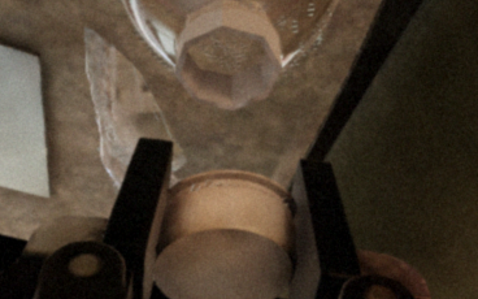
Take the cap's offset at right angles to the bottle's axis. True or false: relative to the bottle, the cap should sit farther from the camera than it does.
False
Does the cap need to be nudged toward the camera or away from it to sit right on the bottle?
Toward it
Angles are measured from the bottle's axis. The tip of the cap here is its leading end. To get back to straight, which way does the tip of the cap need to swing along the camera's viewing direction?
Toward the camera
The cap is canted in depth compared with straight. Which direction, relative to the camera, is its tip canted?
Away from the camera
